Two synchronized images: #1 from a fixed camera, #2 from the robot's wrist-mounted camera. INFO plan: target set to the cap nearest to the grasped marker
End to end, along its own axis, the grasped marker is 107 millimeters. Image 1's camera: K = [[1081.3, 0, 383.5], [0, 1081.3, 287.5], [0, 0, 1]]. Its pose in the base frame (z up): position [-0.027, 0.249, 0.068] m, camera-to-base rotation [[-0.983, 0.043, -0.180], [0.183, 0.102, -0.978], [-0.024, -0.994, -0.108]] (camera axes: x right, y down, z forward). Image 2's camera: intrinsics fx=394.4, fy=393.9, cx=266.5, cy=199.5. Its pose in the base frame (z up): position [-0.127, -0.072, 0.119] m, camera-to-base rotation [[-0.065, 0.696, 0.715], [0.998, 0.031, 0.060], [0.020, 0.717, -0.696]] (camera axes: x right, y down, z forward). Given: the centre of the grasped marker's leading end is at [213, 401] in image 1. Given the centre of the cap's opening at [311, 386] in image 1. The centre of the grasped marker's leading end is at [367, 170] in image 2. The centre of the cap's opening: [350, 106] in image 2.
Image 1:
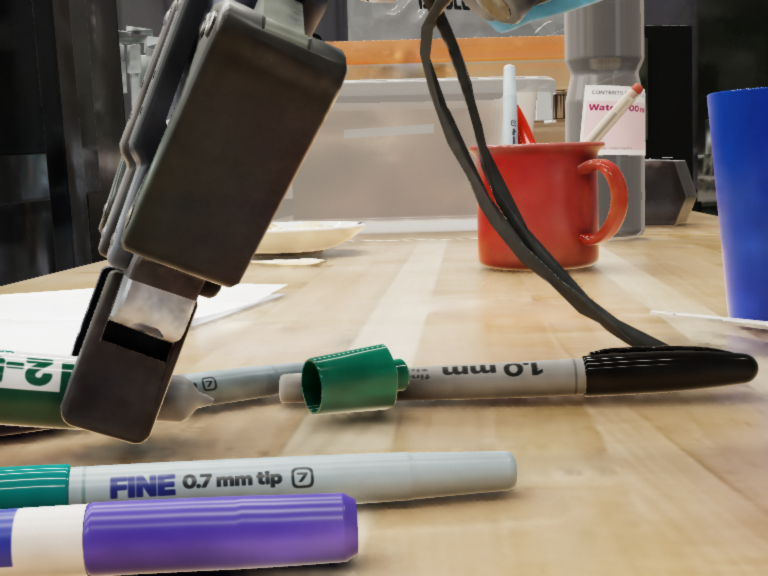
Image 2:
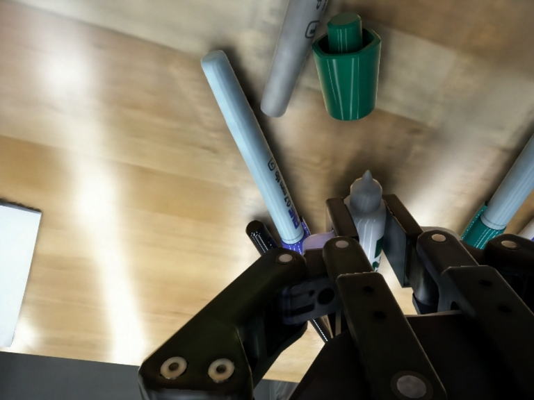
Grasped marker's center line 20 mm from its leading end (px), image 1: [134, 394]
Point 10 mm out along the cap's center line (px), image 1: [277, 390]
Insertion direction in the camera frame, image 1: [0.90, -0.06, 0.43]
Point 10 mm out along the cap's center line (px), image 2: [352, 131]
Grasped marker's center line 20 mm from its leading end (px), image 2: [363, 213]
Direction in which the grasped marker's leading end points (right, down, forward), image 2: [-0.06, -0.81, -0.59]
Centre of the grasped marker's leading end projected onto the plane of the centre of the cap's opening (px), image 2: [365, 103]
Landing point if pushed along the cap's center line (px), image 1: [318, 389]
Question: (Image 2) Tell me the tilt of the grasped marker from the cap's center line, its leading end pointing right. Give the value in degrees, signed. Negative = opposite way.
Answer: +7
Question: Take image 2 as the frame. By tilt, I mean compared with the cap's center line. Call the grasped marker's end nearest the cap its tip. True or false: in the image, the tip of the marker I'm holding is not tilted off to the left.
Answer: True
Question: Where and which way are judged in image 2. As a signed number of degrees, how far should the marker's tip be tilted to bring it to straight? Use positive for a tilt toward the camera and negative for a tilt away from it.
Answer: +11°
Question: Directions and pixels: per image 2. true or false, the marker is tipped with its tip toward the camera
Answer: false
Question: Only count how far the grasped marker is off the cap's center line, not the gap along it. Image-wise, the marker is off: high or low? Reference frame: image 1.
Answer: Low
